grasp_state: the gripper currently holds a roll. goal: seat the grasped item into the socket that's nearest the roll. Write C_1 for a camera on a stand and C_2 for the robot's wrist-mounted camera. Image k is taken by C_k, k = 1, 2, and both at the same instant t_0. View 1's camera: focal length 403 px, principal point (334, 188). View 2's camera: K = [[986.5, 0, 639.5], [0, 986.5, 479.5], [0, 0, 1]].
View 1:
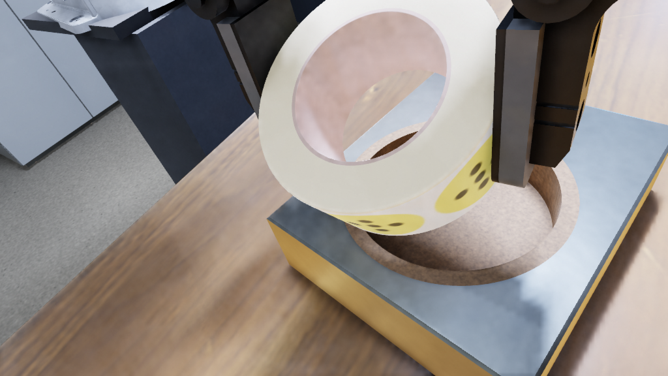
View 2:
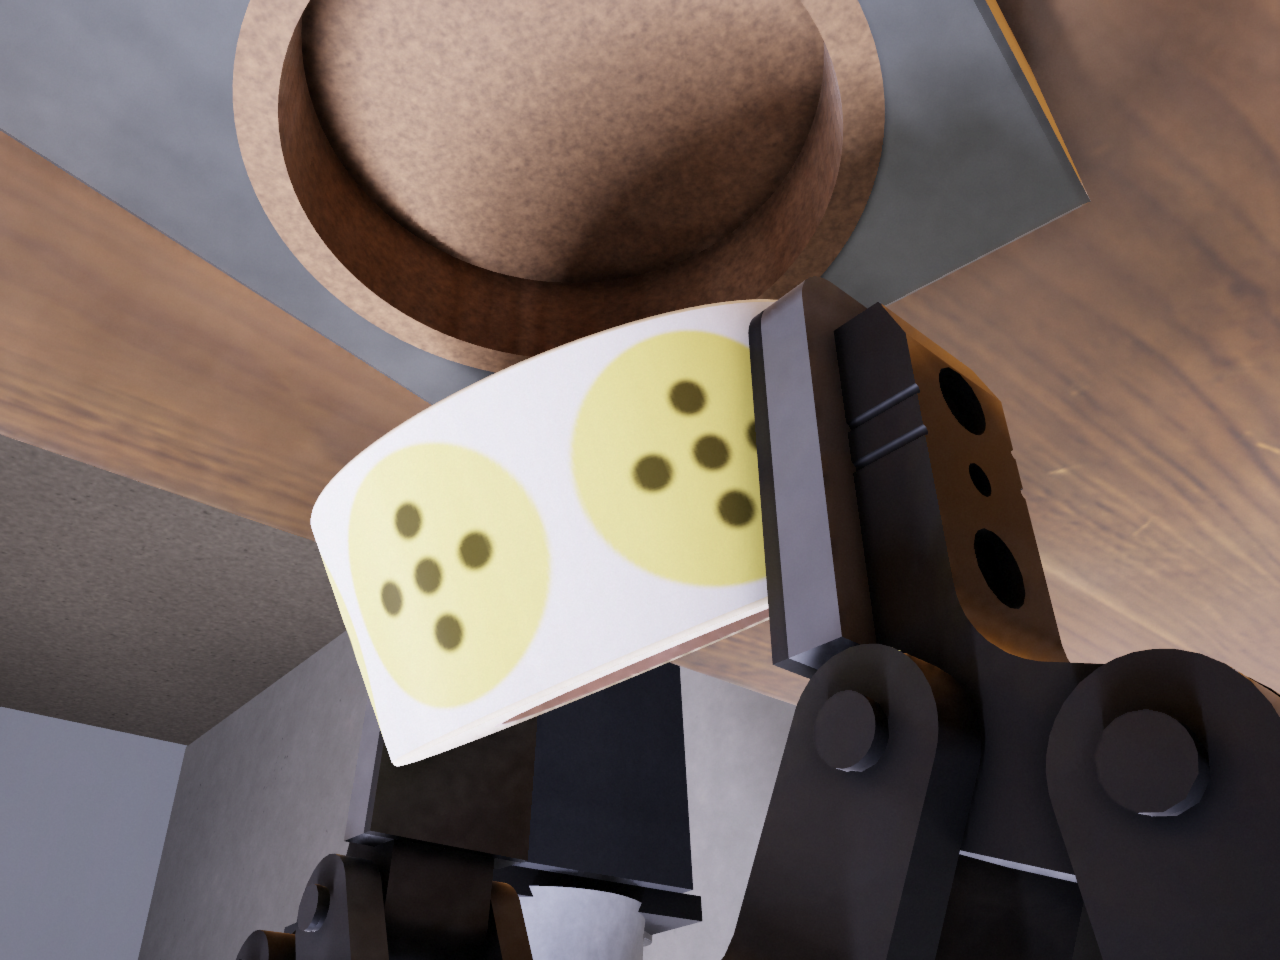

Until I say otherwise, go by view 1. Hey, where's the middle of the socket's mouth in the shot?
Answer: (450, 186)
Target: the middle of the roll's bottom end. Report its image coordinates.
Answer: (401, 129)
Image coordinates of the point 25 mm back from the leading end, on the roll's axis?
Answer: (367, 89)
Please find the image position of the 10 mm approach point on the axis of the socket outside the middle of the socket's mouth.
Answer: (450, 165)
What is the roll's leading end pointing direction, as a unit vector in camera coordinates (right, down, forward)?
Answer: [0.47, 0.28, 0.84]
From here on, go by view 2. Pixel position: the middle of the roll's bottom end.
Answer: (577, 438)
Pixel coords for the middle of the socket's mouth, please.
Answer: (566, 173)
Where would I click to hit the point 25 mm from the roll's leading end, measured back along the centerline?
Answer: (657, 635)
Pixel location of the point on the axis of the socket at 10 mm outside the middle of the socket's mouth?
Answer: (565, 228)
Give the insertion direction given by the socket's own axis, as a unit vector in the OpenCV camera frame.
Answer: [-0.03, -0.82, 0.57]
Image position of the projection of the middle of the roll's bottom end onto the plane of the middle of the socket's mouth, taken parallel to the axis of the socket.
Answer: (578, 264)
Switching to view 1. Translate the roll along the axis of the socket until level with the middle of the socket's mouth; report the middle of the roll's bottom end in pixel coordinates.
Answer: (409, 198)
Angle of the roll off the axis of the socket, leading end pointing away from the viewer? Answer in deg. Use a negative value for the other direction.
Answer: +26
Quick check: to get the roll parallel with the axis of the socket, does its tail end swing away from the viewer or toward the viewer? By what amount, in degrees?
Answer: away, 26°
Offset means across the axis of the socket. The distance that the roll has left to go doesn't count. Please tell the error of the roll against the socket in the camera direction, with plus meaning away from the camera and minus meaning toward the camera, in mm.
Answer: -4.6 mm
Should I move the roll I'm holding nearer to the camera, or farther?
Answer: I should move it farther.
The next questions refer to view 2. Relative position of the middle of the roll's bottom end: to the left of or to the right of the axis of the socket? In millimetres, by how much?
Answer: right, 1.7 mm
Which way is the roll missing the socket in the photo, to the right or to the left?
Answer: It's missing it to the right.
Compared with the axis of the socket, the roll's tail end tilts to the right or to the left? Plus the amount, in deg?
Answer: right, 22°
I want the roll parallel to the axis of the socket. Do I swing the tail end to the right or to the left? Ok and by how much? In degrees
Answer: left, 22°
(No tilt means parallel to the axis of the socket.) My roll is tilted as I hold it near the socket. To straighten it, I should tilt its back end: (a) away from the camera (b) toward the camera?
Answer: b
